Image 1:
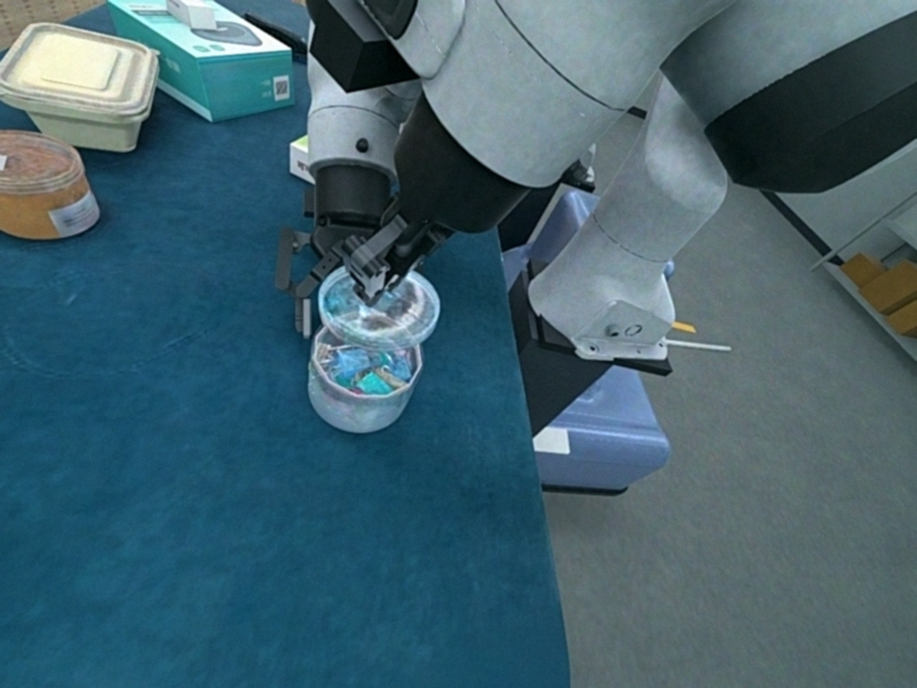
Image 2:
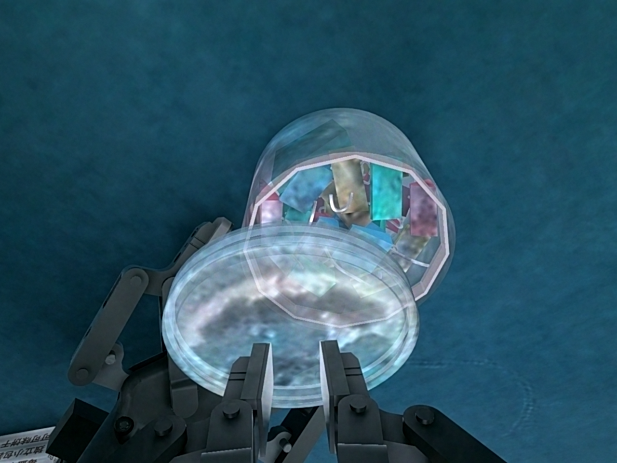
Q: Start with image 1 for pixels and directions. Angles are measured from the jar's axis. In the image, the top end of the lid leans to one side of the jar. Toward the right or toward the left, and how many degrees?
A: Toward the left, 6°
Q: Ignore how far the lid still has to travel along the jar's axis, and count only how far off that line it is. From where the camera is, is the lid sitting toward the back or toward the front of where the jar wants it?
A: back
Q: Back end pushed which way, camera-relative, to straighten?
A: Toward the camera.
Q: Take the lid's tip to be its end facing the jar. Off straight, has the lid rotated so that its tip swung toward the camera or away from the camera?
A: Toward the camera
